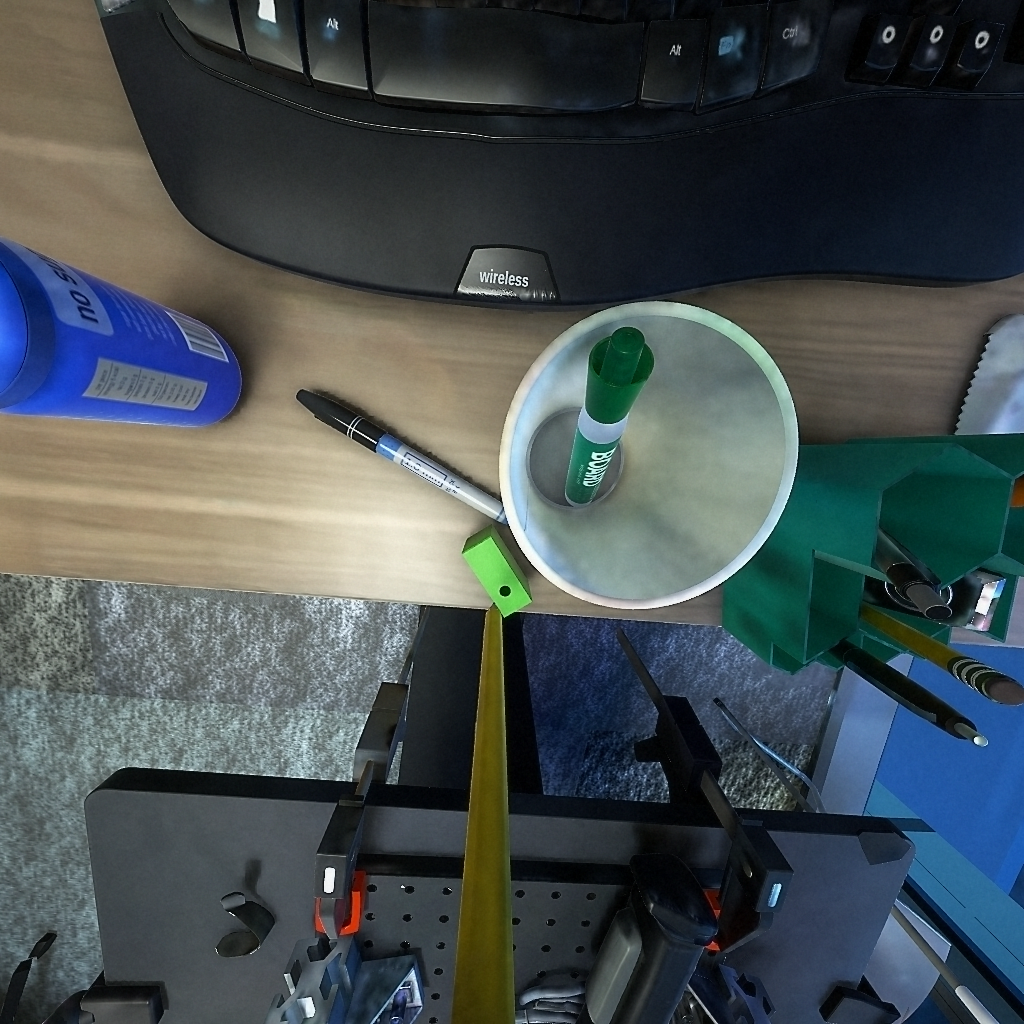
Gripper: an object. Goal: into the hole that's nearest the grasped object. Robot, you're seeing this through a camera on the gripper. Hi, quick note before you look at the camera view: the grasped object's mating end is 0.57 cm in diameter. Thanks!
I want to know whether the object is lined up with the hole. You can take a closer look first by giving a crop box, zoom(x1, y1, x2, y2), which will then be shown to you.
zoom(450, 550, 550, 650)
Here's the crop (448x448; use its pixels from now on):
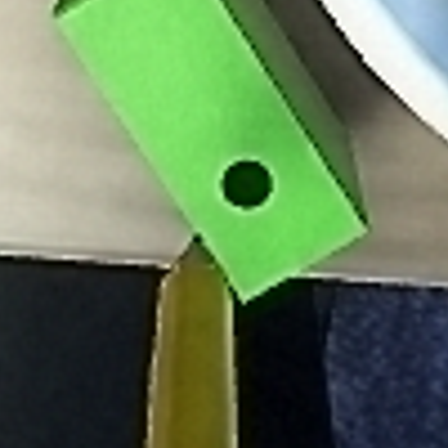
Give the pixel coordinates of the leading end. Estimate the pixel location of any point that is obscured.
(197, 236)
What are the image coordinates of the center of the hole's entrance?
(246, 184)
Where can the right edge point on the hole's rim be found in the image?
(272, 184)
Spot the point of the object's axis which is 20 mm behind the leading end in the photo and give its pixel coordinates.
(195, 307)
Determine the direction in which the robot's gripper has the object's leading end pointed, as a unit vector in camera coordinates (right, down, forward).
[-0.04, -0.09, 0.99]
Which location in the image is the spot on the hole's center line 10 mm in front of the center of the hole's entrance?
(248, 219)
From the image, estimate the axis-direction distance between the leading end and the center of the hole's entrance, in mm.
14.2
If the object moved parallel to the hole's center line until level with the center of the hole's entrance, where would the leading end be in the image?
(199, 184)
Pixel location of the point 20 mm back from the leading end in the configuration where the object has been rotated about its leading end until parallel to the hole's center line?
(194, 323)
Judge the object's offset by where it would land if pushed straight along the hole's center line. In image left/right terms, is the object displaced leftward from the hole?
Yes
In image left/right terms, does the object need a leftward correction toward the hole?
No
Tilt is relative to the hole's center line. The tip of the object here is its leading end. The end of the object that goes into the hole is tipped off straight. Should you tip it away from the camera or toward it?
toward
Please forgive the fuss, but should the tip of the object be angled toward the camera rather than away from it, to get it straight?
Yes
